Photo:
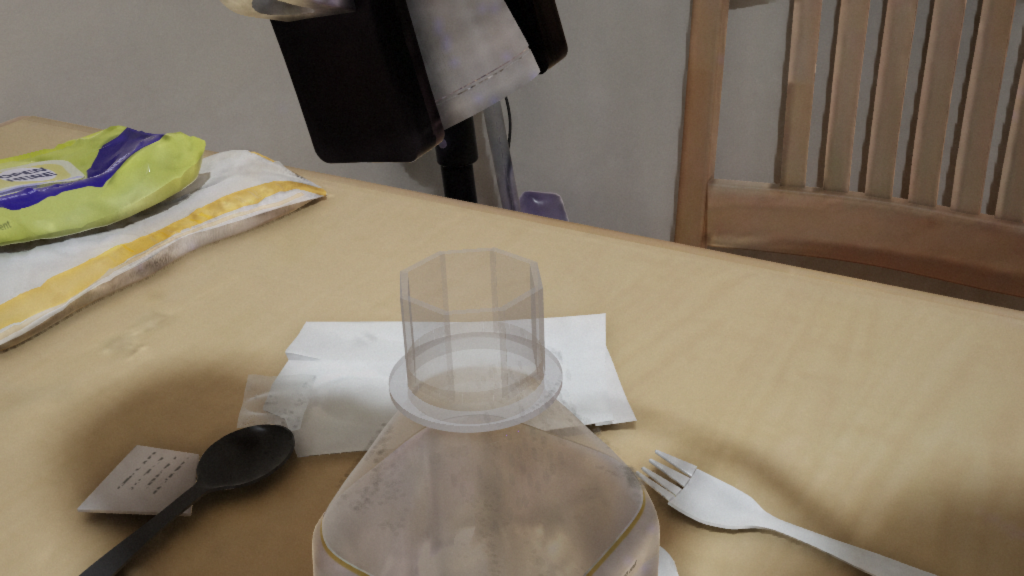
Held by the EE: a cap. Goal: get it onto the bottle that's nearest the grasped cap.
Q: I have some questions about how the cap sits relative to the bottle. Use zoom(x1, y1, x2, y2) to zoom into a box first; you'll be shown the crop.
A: zoom(330, 0, 720, 390)
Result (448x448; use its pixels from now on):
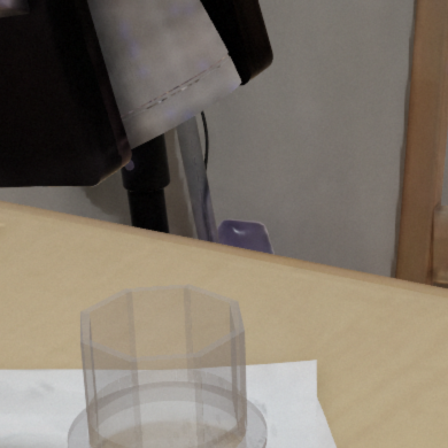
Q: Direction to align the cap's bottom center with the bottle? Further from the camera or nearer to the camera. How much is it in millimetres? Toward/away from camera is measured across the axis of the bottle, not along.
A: 2.9 mm nearer
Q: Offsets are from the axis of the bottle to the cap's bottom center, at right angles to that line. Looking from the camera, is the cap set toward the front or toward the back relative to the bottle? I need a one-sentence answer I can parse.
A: It is set toward the back.
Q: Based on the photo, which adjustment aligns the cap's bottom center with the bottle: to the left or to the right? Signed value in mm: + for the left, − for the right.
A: -0.9
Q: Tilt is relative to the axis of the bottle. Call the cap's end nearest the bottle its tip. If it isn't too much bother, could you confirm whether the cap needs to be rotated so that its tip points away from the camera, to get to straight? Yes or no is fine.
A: Yes
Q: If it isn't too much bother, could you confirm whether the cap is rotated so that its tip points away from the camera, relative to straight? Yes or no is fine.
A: No
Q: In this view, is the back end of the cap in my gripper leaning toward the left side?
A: Yes
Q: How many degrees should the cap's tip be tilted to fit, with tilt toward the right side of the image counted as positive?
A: -23°
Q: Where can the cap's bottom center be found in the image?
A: x=143, y=129
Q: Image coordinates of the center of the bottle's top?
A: x=160, y=320
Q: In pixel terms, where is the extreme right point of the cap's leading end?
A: x=242, y=80
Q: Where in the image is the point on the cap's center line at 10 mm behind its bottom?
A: x=112, y=67
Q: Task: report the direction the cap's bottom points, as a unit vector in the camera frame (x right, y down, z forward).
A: [0.44, 0.86, 0.25]
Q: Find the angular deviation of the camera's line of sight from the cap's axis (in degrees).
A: 84
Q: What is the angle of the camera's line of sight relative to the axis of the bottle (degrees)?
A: 63
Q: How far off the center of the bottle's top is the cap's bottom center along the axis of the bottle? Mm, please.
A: 30.0 mm
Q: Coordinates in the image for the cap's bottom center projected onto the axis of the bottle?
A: x=149, y=136
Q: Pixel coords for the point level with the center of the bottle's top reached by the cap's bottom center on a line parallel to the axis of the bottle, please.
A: x=154, y=312
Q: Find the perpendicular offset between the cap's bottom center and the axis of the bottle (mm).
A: 3.0
